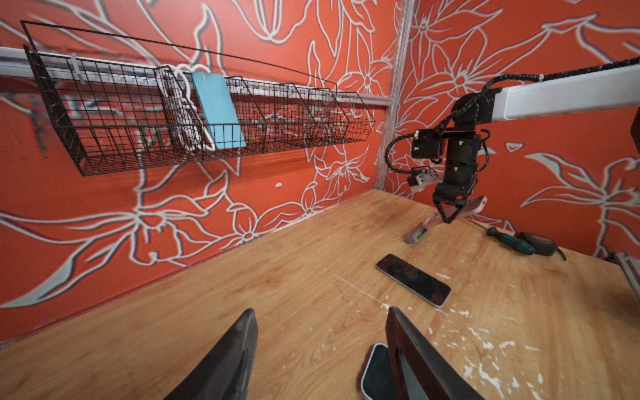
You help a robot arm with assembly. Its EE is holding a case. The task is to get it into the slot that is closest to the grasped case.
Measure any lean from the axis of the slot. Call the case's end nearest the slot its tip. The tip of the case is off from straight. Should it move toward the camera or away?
toward

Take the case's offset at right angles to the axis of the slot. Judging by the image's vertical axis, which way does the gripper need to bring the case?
Down

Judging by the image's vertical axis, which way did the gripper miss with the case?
Up

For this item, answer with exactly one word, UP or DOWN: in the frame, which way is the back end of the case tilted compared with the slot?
UP

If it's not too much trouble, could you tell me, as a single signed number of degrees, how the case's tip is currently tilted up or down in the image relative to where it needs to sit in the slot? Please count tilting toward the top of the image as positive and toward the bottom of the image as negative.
-12°

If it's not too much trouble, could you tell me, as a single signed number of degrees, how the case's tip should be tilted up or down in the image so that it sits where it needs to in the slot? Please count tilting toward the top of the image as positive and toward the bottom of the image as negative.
+12°

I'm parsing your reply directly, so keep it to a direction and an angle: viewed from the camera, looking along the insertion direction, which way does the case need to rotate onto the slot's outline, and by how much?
clockwise 10°

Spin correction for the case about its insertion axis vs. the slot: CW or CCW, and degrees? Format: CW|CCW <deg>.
CW 10

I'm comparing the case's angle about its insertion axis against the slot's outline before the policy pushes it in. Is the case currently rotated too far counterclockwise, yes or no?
Yes.
